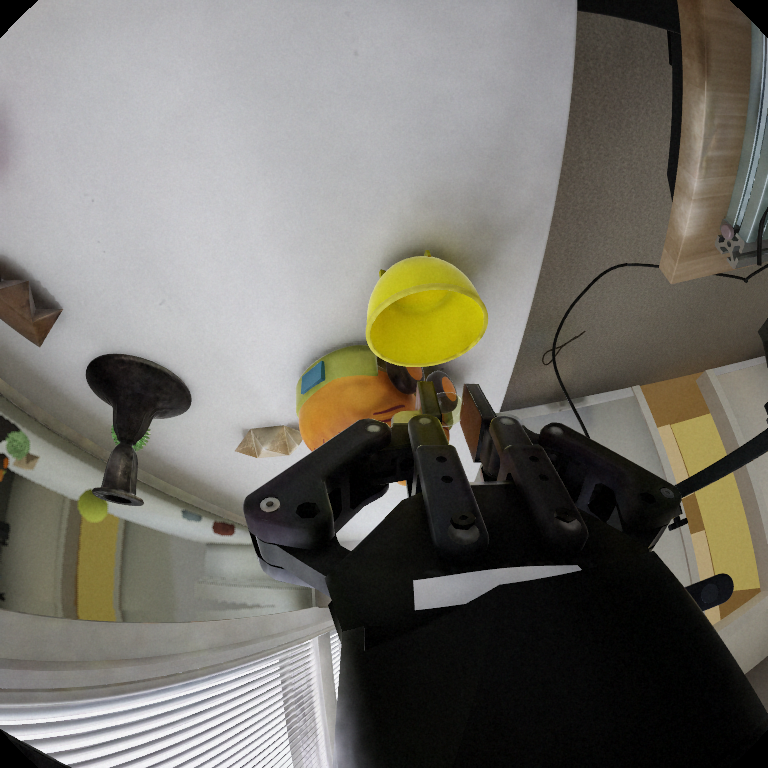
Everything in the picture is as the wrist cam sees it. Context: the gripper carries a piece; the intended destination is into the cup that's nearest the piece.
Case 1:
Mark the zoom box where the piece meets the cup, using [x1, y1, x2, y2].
[310, 240, 510, 440]
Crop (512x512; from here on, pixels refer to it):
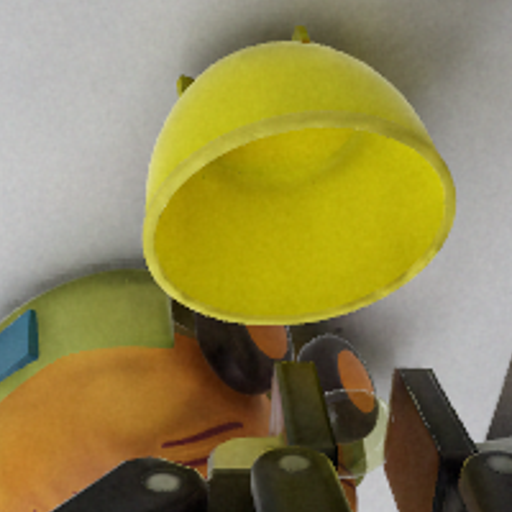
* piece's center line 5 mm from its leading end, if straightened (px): [349, 450]
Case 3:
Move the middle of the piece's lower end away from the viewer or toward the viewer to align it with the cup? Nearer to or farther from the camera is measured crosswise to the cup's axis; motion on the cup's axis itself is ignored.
toward
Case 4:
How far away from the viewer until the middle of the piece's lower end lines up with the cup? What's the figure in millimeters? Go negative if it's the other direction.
-26
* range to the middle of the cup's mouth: 16.8 cm
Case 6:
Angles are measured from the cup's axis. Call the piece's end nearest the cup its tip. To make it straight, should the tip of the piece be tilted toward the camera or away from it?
The tip should be tilted 27° toward the camera.
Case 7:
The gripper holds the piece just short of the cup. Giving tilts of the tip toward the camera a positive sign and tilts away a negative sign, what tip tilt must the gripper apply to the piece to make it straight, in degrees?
+27°
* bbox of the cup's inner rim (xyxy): [154, 129, 447, 320]
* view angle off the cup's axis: 51°
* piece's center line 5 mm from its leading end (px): [348, 442]
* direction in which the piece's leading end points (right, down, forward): [0.01, -0.53, 0.85]
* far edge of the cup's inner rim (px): [320, 316]
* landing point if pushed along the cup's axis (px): [321, 313]
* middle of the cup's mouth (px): [303, 236]
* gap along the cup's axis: 27 mm
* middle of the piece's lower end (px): [345, 427]
